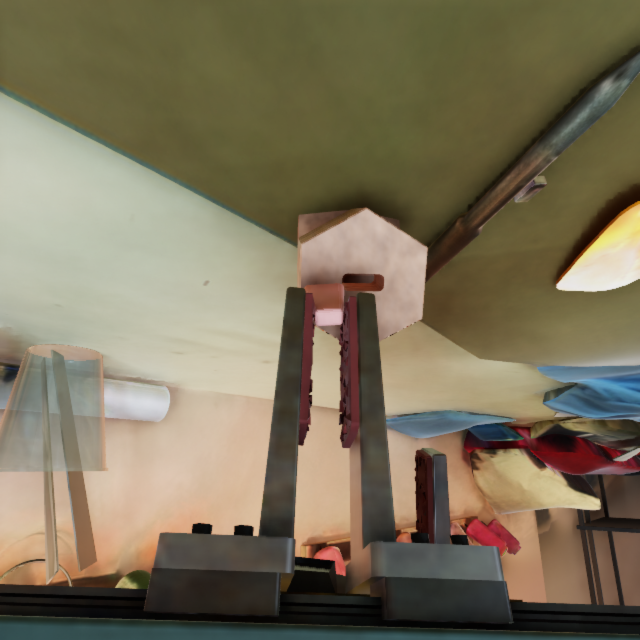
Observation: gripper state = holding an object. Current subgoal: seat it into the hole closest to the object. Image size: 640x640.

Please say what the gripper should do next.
Tilt the object's back end 4 degrees toward the top of the picture, pivoting on its leading end. Roll it 5 degrees clockwise, as seen from its back end. Shift the object 13.9 mm to the right and 2.3 mm toward the top of the picture. Then slide it straight in.
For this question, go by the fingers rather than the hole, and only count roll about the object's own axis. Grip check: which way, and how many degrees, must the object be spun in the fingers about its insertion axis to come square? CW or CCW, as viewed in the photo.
CW 8°
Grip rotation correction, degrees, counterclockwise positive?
-8°
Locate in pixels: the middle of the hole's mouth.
[363, 282]
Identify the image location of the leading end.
[323, 290]
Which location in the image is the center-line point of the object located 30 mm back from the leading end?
[328, 314]
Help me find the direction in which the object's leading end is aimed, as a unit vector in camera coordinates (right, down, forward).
[-0.03, -0.29, 0.96]
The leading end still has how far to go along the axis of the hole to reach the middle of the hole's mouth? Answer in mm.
Unclear when looking along the axis: about 0 to 9 mm. A side view would settle it.
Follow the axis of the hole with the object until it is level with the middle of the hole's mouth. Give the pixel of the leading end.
[323, 289]
